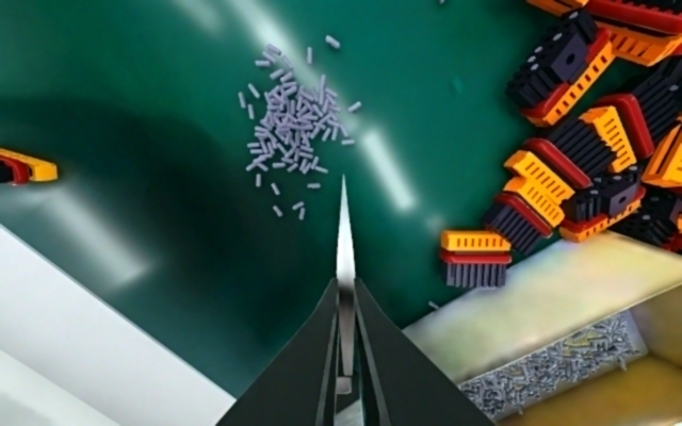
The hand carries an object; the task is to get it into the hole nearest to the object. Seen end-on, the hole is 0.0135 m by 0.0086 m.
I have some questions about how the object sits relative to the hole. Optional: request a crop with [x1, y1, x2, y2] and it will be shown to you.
[300, 316, 410, 426]
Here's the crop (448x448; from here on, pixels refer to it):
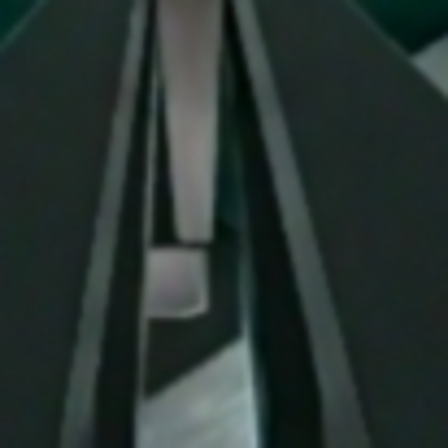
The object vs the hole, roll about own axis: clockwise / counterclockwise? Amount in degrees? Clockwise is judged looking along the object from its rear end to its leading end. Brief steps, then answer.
Across its leading end, its midline runs from (176, 236) to (212, 236)
Matched to the hole, that would run from (176, 235) to (212, 236)
So it's rolled about 1° counterclockwise
So: Counterclockwise, 1°
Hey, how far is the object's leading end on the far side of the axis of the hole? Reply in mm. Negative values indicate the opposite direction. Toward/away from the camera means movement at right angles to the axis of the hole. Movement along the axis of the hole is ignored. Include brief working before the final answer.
Leading end at (194, 236), hole at (154, 280)
Gap along the axis ≈ 3.3 mm
Pushed straight in, it lands at (196, 252)
Its miss has a component of 20.6 px to the far side
Scale that way ≈ 7.01 px/mm
Offset = 20.6 / 7.01 = 2.9 mm
So: 2.9
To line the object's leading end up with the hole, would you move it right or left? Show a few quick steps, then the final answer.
Leading end at (194, 236), hole at (154, 280)
Gap along the axis ≈ 3.3 mm
Pushed straight in, it lands at (196, 252)
Its miss has a component of 44.8 px right
Scale that way ≈ 6.7 px/mm
Offset = 44.8 / 6.7 = 6.7 mm
So: Left
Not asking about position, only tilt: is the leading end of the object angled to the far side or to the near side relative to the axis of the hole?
Far side
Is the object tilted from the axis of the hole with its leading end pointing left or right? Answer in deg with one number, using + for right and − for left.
-3
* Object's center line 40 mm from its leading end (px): (189, 28)
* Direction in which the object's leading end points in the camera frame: [0.03, 0.95, 0.31]
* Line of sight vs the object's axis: 34°
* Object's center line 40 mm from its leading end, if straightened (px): (171, 18)
